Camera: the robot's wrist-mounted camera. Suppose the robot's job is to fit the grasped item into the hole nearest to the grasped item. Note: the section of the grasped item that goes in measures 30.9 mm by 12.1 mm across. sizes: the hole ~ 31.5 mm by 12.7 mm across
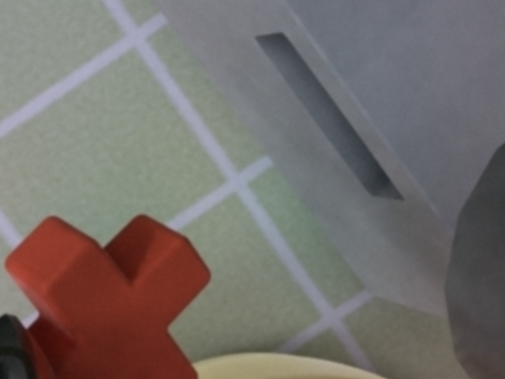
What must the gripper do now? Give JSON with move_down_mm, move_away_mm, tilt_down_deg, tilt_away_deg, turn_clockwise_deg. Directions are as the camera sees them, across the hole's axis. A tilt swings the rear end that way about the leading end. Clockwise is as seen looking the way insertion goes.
{"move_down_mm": 0.3, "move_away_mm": -0.5, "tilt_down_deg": -6, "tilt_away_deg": 3, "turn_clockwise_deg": -22}
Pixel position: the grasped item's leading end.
(178, 241)
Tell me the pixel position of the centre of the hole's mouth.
(328, 117)
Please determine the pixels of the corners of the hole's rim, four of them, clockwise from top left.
(252, 36), (283, 32), (406, 201), (369, 195)
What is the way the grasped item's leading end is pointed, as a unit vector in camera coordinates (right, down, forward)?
[0.69, -0.67, 0.26]
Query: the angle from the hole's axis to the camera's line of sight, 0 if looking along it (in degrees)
72
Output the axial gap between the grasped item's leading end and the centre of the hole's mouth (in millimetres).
29.7
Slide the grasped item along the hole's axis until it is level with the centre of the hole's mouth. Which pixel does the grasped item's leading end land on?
(326, 116)
